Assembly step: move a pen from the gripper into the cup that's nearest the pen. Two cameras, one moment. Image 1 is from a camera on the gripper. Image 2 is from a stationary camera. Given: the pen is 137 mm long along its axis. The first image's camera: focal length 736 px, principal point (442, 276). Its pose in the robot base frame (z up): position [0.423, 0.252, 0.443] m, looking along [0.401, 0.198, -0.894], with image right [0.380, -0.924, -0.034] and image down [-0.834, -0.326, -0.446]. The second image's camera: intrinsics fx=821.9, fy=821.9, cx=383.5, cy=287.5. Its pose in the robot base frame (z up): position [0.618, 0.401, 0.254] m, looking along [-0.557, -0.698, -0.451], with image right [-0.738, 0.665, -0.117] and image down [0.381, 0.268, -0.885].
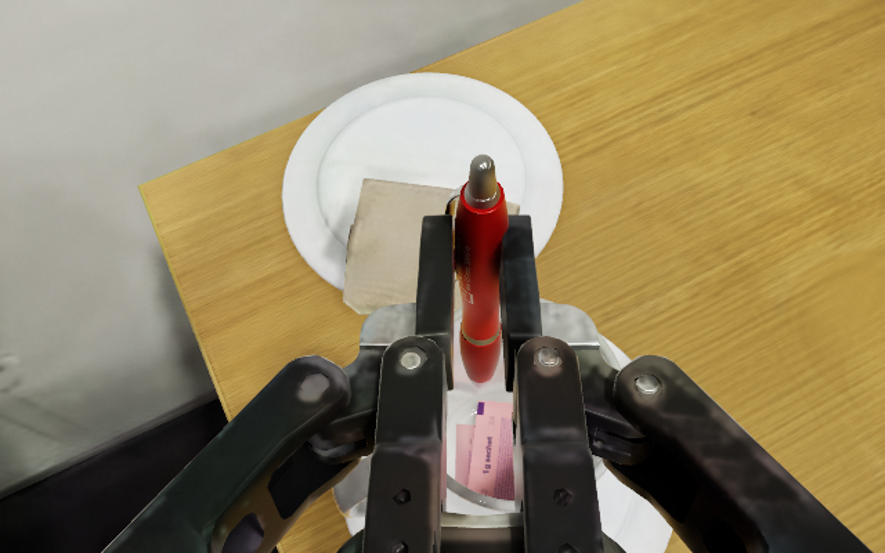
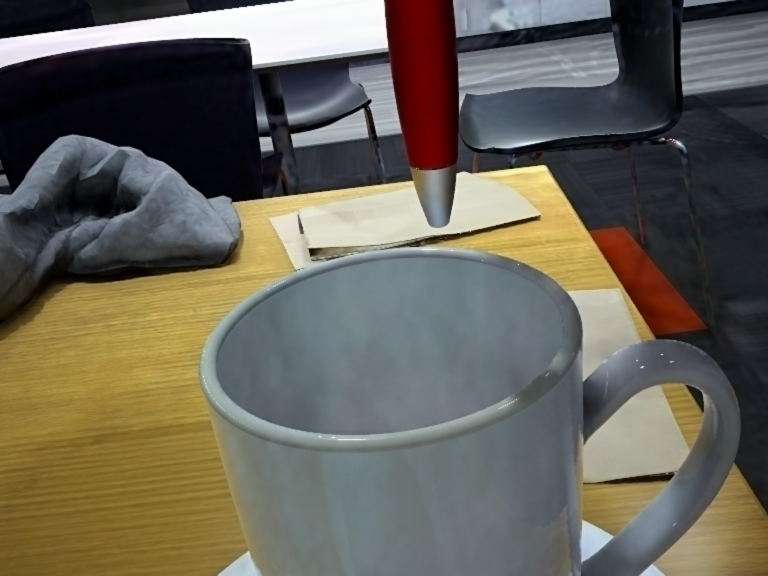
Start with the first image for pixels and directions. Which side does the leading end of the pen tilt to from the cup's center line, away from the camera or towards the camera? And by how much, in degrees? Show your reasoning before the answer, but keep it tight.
Leading end at (480, 382)
50 mm back along its center line: (480, 329)
If it were straight, that would be at (482, 331)
The difference has a component of 1.9 px away from the camera
At about 3.02 px/mm, that's 1.9 / 3.02 = 0.6 mm
Its rear end leans asin(0.6 / 50) = 1° that way, so its leading end points towards the camera
So: towards, 1 degree

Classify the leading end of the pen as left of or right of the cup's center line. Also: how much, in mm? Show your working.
Leading end at (480, 382), cup at (515, 394)
Gap along the axis ≈ 25.8 mm
Pushed straight in, it lands at (479, 403)
Its miss has a component of 35.0 px left
Scale that way ≈ 2.51 px/mm
Offset = 35.0 / 2.51 = 13.9 mm
So: left, 13.9 mm

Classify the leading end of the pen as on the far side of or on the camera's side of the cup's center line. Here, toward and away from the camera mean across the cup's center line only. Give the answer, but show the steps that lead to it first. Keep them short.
The first image: leading end at (480, 382), cup at (515, 394)
The second image: leading end at (439, 225), cup at (386, 326)
Let g be the gap along the axis, d the offset away from the first image's camera, and s the offset to the right in the first image
s ≈ -13.9 mm
In the first image it looks 1.8 mm out along the axis: 0.3 g + 0.95 d + 0.07 s = 1.8
In the second image it looks 20.4 mm out along the axis: 0.87 g - 0.39 d + 0.3 s = 20.4
Solving: g = 25.9 mm, d = -5.3 mm
So: camera's side

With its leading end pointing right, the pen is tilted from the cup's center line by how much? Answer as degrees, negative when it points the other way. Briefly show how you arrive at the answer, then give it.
Leading end at (480, 382)
50 mm back along its center line: (480, 329)
If it were straight, that would be at (482, 331)
The difference has a component of 1.6 px left
At about 3.26 px/mm, that's 1.6 / 3.26 = 0.5 mm
Its rear end leans asin(0.5 / 50) = 1° that way, so its leading end points right
So: 1

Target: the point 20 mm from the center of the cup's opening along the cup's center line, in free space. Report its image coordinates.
(518, 378)

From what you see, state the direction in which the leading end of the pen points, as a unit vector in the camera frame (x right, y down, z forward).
[0.04, 0.46, 0.89]

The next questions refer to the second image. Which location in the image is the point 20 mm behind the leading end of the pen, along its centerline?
(430, 136)

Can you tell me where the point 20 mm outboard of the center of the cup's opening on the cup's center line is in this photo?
(376, 249)

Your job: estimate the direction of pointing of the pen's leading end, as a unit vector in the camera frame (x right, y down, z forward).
[0.12, 0.88, 0.46]

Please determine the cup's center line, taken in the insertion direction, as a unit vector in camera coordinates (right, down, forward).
[0.12, 0.88, 0.45]

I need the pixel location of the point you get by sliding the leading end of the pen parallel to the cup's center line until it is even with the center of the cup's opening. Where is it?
(448, 326)
